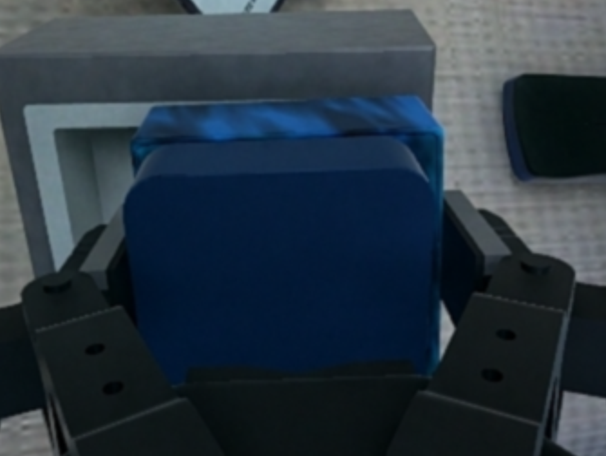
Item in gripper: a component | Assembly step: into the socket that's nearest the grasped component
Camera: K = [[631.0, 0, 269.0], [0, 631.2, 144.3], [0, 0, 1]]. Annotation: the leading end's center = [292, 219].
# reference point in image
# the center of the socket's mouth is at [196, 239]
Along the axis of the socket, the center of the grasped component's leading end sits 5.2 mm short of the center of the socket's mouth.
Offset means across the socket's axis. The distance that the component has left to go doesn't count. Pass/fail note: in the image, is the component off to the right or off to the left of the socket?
Off to the right
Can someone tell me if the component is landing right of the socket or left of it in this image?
It's landing right of it.
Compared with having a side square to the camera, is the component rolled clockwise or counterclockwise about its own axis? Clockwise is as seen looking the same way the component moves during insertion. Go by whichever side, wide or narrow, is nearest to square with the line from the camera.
Clockwise
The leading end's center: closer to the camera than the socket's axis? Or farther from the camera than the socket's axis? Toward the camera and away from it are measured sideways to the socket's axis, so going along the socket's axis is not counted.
Closer
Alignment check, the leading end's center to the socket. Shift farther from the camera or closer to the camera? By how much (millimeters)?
Farther, 15.3 mm
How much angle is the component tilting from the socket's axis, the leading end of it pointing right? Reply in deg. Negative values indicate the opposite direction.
-4
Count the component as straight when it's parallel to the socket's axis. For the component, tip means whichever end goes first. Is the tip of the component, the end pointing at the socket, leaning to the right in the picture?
No
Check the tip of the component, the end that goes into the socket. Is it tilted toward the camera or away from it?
Away from it
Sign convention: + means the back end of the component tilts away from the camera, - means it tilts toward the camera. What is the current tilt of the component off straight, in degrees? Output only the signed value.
-3
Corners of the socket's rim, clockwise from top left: [51, 126], [321, 124], [322, 339], [90, 335]
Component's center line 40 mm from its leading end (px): [299, 312]
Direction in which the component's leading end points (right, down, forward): [0.00, -0.35, 0.94]
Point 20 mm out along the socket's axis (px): [181, 282]
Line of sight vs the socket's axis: 33°
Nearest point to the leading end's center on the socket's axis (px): [192, 249]
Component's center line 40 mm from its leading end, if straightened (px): [284, 319]
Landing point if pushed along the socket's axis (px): [293, 210]
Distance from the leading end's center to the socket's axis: 28.4 mm
